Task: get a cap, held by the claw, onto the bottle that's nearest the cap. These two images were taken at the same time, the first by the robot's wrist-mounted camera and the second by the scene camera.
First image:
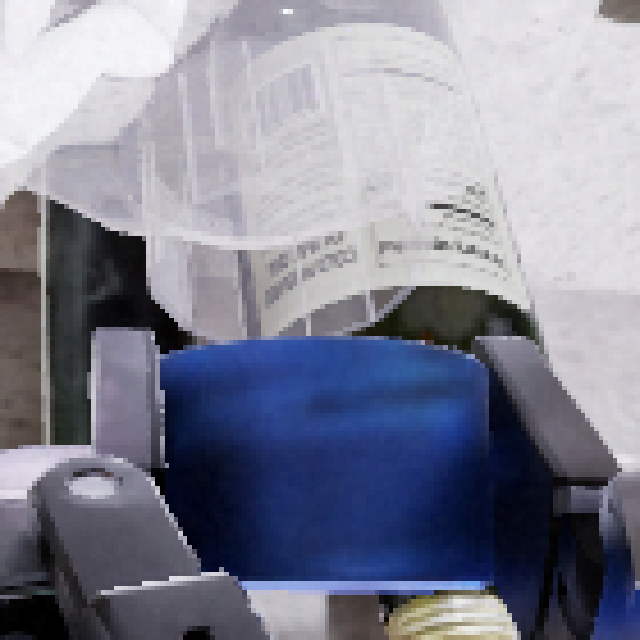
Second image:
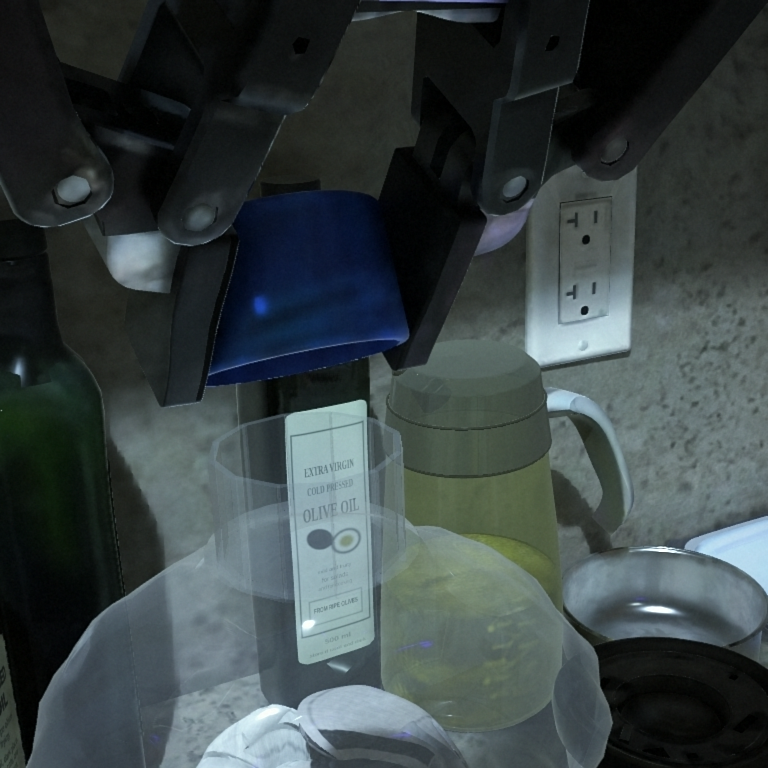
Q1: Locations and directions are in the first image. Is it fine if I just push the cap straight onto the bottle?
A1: Not yet. Swing the cap's rear end 8 degrees right and 24 degrees closer to the camera, pivoting on its leading end. Then slide it straight on.
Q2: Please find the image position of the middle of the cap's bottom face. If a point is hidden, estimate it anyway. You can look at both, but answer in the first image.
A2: (308, 369)
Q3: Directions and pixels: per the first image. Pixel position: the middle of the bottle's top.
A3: (289, 265)
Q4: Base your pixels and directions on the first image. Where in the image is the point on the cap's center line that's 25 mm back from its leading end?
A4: (311, 576)
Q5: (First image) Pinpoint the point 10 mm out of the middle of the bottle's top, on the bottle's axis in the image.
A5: (299, 327)
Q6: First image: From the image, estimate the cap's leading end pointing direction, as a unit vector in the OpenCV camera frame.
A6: [0.01, -0.99, 0.16]
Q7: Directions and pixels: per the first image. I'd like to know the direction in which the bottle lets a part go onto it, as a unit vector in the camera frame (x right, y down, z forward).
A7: [-0.06, -0.83, 0.56]
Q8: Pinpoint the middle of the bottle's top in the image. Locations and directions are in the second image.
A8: (306, 446)
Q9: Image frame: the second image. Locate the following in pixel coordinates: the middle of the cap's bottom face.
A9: (297, 363)
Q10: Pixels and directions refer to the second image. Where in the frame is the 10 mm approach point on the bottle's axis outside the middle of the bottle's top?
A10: (303, 395)
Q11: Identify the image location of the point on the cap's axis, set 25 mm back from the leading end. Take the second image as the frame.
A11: (269, 229)
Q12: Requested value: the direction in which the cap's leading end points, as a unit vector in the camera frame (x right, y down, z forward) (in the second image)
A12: [0.21, 0.98, -0.06]
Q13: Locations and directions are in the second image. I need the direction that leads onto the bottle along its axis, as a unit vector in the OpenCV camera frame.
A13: [0.03, 0.94, 0.33]
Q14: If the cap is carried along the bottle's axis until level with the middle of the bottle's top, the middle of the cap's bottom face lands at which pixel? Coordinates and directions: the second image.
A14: (302, 446)
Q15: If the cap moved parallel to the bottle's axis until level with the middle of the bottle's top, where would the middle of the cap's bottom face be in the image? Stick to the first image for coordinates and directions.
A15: (293, 267)
